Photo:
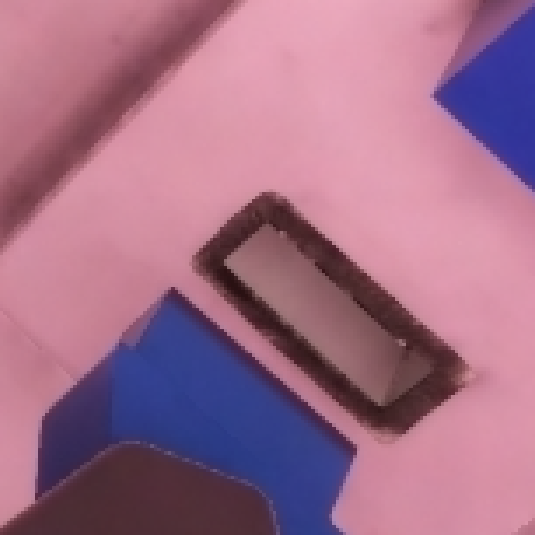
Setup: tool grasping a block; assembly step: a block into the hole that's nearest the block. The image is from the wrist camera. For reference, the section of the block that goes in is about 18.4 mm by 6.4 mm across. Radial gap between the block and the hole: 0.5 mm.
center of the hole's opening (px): [326, 318]
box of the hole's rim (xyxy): [217, 218, 437, 415]
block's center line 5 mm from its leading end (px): [220, 428]
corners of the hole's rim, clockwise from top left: [217, 265], [270, 218], [437, 371], [380, 415]
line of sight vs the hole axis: 36 degrees
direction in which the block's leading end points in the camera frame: [0.38, -0.47, 0.80]
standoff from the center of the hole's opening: 22.1 mm
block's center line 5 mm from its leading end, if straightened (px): [218, 427]
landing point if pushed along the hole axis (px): [321, 244]
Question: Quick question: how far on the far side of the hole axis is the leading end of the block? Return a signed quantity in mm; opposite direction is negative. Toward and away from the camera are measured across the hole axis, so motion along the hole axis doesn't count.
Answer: -6.6
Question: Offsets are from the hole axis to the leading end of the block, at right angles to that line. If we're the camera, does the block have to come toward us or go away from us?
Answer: away from us
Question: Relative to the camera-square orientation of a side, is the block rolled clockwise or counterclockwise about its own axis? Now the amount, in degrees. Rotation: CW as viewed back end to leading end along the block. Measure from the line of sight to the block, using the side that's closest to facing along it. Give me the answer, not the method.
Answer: 17 degrees clockwise
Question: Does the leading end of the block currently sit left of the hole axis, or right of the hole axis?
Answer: left
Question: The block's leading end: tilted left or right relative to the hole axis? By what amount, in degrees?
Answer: 1 degree left
